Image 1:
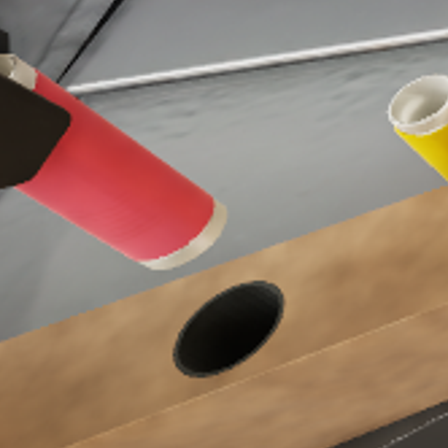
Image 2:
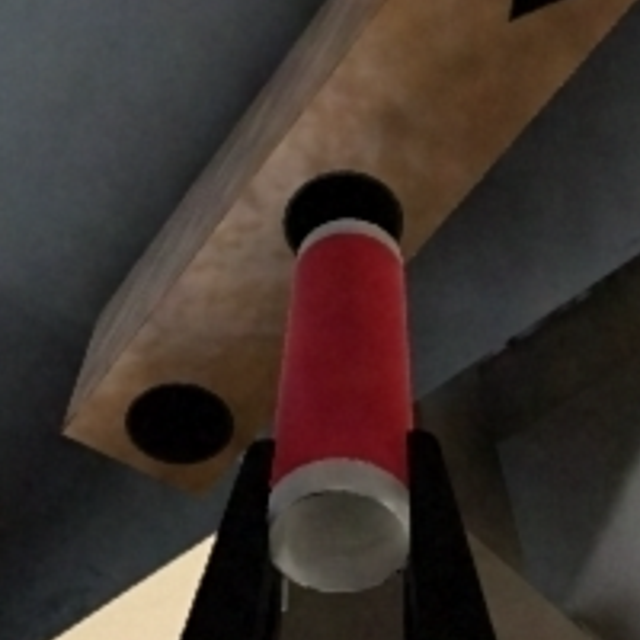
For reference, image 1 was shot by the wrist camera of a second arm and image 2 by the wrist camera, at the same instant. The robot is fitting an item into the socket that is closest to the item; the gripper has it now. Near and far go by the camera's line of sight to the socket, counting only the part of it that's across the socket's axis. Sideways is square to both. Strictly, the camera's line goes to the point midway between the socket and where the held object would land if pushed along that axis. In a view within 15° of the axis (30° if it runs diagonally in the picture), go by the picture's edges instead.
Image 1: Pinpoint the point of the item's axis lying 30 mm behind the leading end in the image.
(81, 165)
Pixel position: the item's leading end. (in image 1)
(186, 235)
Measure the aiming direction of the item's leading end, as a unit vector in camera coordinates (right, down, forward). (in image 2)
[0.01, -0.48, 0.88]
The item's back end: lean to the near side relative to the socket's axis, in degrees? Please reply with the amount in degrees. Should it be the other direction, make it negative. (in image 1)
-3
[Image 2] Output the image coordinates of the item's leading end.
(349, 262)
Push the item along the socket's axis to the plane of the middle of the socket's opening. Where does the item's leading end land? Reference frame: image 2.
(343, 176)
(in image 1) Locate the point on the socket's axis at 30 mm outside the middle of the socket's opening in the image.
(139, 275)
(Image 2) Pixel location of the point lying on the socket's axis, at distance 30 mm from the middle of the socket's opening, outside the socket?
(349, 314)
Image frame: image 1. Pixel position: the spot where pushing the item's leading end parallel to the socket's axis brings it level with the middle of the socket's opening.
(272, 291)
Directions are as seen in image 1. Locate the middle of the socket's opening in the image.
(229, 327)
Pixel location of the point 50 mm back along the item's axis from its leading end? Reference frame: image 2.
(341, 492)
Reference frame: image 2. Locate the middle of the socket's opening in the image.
(343, 224)
